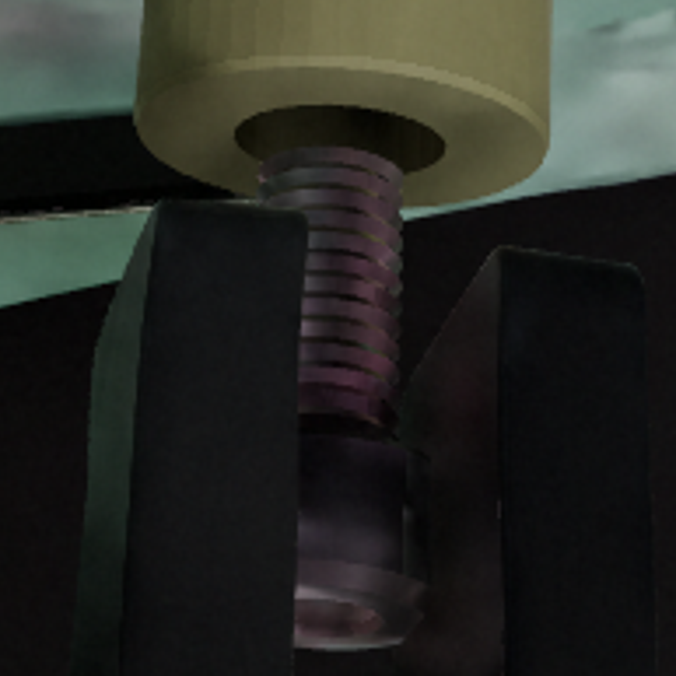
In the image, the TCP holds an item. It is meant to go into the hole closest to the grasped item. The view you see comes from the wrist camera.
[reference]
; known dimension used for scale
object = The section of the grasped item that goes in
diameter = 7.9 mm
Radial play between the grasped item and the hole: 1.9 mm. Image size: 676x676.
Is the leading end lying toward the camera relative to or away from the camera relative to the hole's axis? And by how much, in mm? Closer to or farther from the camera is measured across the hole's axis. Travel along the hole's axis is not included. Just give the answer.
toward, 3.6 mm
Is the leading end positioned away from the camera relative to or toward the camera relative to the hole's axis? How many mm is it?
toward, 3.6 mm
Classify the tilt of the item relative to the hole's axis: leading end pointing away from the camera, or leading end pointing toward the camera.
away
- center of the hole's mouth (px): (339, 142)
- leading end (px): (330, 177)
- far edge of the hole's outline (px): (337, 177)
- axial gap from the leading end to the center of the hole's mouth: 3.3 mm
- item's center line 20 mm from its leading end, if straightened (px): (310, 554)
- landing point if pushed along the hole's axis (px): (333, 119)
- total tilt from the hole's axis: 5°
